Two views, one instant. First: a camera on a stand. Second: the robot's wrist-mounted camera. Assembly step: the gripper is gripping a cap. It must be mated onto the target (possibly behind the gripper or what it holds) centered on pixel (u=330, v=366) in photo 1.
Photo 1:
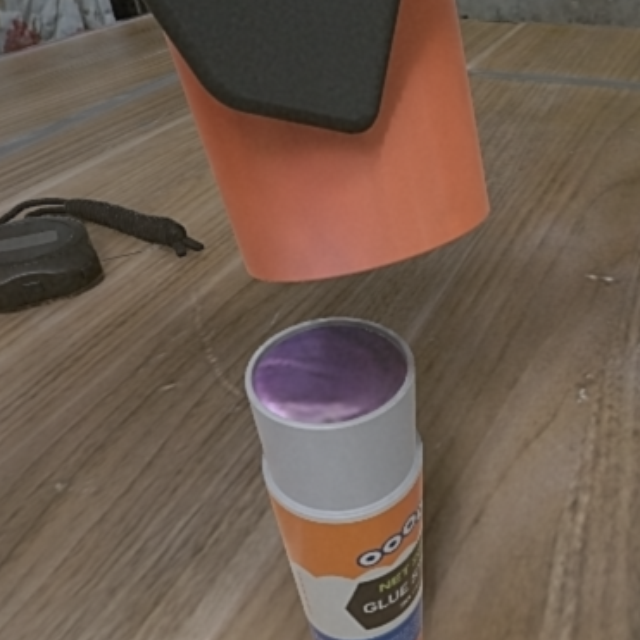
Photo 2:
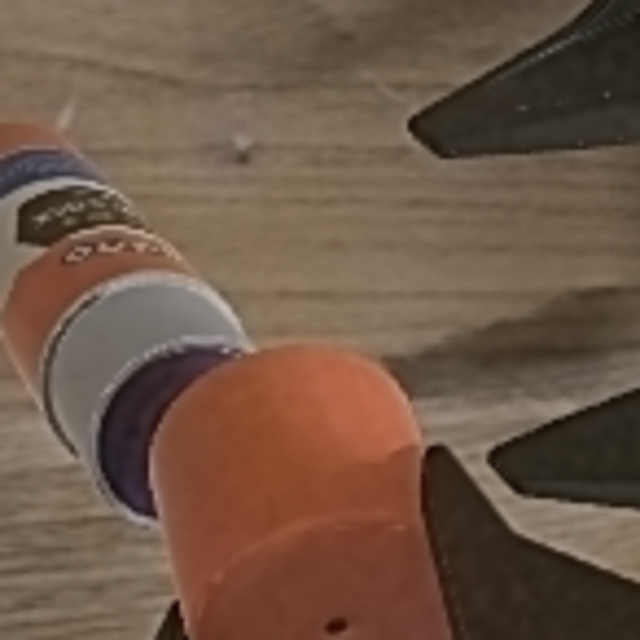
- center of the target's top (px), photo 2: (193, 437)
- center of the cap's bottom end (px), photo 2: (282, 450)
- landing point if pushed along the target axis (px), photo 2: (209, 367)
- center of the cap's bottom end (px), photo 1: (366, 235)
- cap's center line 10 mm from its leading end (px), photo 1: (342, 139)

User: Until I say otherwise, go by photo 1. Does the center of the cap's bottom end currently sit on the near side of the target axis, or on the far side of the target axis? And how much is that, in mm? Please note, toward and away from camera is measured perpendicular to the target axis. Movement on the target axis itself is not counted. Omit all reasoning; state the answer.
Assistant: 5.8 mm to the near side

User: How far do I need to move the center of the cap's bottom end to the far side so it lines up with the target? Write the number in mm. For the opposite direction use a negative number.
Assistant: +5.8

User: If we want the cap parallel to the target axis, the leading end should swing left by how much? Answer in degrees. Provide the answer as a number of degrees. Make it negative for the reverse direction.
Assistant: +10

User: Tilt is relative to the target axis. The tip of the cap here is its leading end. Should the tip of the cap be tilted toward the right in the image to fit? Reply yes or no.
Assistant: no
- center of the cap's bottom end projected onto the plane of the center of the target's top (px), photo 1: (378, 388)

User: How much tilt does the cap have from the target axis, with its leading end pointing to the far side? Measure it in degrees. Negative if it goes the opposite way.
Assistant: -15

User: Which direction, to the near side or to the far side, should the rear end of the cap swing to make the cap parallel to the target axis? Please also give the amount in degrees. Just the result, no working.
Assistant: 15° to the near side
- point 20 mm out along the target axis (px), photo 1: (311, 241)
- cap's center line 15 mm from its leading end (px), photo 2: (313, 553)
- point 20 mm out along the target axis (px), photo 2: (253, 514)

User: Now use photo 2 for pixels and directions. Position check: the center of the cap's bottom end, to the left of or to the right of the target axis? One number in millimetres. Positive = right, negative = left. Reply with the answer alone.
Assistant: +2.0

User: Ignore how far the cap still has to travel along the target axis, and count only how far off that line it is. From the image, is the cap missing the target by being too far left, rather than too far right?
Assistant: No
